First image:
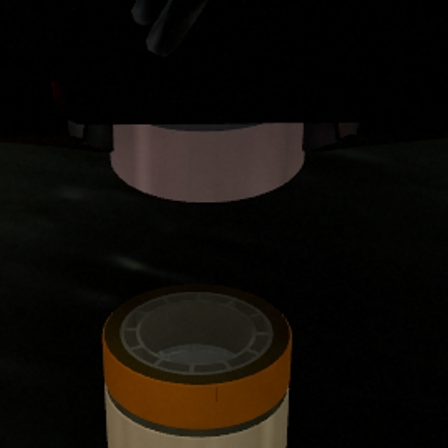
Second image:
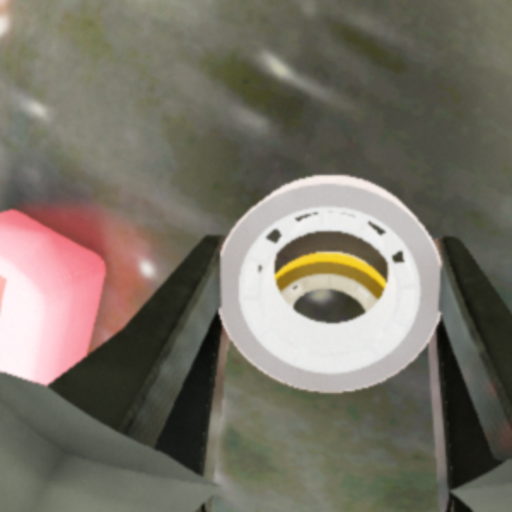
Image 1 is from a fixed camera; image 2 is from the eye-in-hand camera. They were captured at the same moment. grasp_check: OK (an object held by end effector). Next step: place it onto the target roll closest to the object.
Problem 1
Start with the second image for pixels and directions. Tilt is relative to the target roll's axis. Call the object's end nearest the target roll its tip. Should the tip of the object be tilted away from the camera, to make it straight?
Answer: Yes
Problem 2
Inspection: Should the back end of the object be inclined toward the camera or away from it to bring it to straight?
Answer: The back end should be inclined 2° toward the camera.
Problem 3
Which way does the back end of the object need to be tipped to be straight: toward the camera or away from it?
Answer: The back end needs to be tipped toward the camera.
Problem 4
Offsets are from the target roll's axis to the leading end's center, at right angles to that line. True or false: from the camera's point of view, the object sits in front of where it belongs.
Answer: True
